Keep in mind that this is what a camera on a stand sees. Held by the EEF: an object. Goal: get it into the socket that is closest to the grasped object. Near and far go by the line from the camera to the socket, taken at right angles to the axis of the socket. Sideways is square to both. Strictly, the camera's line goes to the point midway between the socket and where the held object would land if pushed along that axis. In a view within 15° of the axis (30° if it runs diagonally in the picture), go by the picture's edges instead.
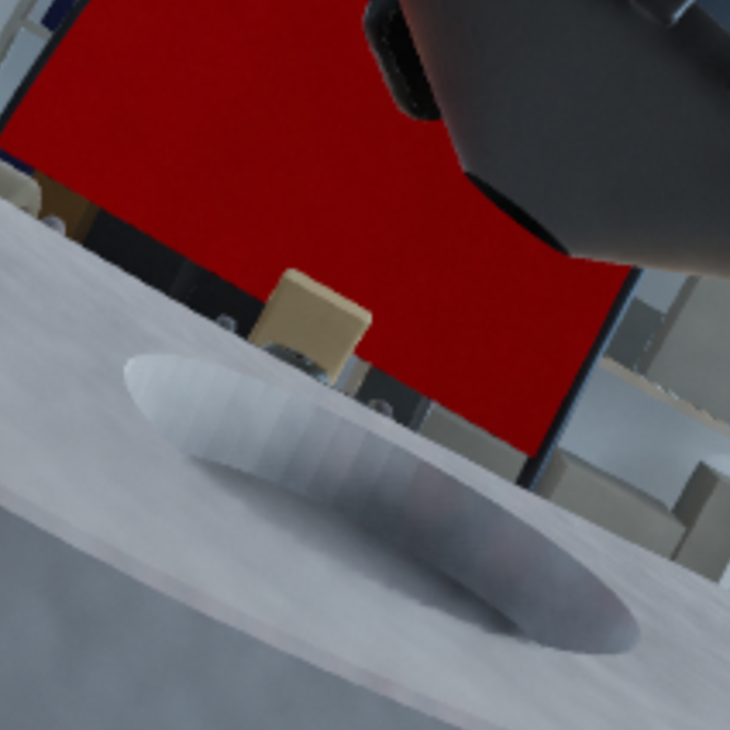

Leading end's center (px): (516, 214)
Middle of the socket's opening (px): (387, 495)
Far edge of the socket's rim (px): (407, 450)
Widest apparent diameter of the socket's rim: 583 px
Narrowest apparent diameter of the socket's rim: 132 px
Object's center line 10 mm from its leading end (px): (593, 119)
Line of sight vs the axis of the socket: 78°
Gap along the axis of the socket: 25 mm
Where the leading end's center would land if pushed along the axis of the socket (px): (370, 483)
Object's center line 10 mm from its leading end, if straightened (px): (580, 109)

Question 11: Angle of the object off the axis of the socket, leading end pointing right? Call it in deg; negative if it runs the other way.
-8

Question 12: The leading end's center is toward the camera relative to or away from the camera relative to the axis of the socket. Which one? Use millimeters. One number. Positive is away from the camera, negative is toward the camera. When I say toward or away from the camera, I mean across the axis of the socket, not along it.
1

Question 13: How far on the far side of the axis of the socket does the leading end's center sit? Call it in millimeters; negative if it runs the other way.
1

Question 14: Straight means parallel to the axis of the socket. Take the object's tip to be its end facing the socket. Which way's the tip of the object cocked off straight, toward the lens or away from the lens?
Toward

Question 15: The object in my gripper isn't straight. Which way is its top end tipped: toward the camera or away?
Away from the camera.
